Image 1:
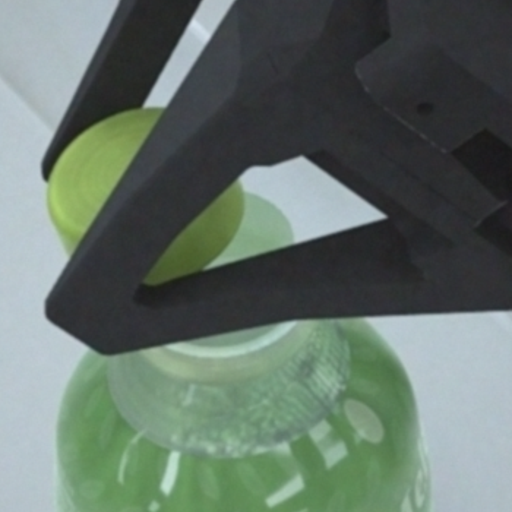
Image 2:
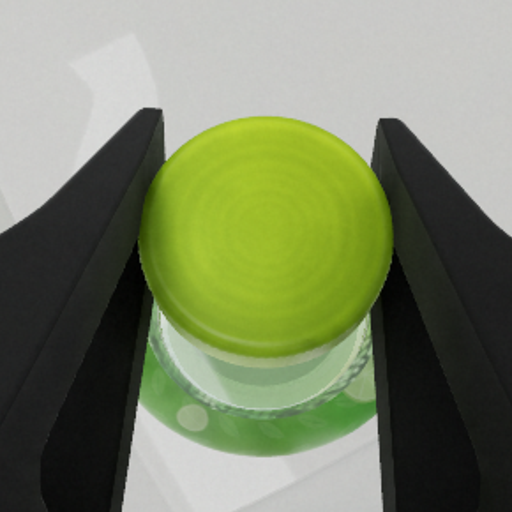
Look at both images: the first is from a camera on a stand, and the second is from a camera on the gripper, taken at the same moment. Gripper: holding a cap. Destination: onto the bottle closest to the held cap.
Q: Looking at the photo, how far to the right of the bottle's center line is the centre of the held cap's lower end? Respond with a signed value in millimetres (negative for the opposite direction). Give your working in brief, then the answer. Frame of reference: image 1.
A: Leading end at (154, 220), bottle at (215, 245)
Gap along the axis ≈ 7.1 mm
Pushed straight on, it lands at (158, 251)
Its miss has a component of 56.8 px to the left
Scale that way ≈ 6.21 px/mm
Offset = 56.8 / 6.21 = 9.1 mm
So: -9.1
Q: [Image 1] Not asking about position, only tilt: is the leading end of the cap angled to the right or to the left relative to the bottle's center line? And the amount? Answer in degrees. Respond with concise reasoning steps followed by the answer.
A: Leading end at (154, 220)
10 mm back along its center line: (135, 179)
If it were straight, that would be at (149, 177)
The difference has a component of 13.8 px to the left
At about 6.33 px/mm, that's 13.8 / 6.33 = 2.2 mm
Its rear end leans asin(2.2 / 10) = 13° that way, so its leading end points to the right
So: Right, 13°
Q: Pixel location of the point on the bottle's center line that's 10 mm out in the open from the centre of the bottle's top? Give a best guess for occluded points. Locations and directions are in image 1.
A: (210, 202)
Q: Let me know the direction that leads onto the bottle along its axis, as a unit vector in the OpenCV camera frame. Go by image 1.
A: [0.06, 0.68, 0.73]
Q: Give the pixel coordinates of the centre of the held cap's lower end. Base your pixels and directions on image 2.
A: (265, 251)
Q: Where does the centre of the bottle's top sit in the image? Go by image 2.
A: (262, 317)
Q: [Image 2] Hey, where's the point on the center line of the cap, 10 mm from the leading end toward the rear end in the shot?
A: (266, 233)
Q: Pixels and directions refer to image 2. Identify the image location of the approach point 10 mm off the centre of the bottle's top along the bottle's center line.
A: (262, 323)
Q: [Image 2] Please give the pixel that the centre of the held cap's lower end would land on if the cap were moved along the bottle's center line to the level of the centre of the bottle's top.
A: (265, 251)
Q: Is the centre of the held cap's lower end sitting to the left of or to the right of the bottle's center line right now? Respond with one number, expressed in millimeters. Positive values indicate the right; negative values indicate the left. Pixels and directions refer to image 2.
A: 0.3
